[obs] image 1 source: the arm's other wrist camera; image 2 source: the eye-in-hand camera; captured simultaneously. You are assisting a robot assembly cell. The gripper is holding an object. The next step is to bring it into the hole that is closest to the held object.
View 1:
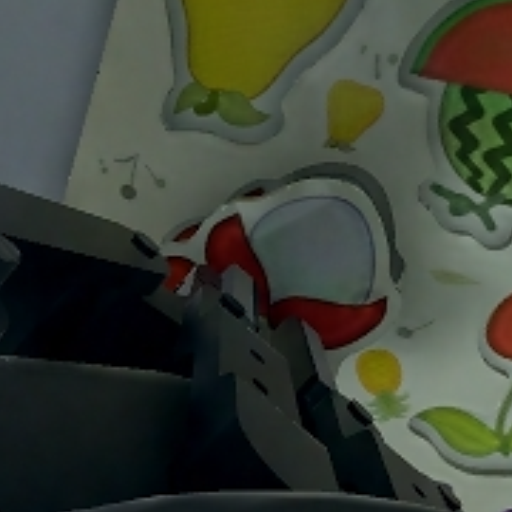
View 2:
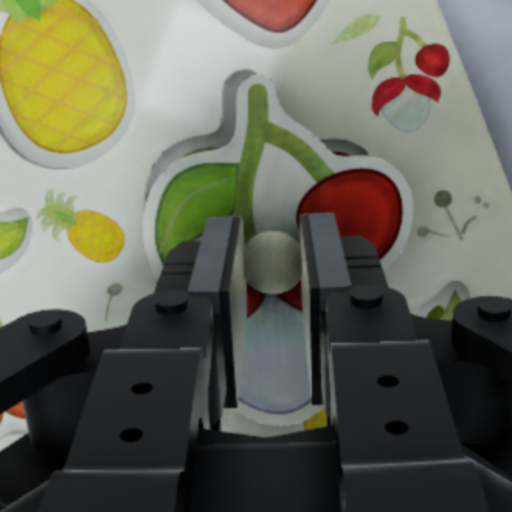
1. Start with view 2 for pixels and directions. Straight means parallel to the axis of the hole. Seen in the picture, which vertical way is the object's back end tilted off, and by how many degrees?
Down, 6°
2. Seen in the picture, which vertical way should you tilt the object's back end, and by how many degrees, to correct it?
Up, 6°
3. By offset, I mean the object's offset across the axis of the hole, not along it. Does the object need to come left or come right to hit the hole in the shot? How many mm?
Left, 3.9 mm
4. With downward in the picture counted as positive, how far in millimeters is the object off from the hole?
+0.8 mm
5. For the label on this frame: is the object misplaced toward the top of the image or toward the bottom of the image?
Bottom
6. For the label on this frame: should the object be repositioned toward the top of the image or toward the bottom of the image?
Top
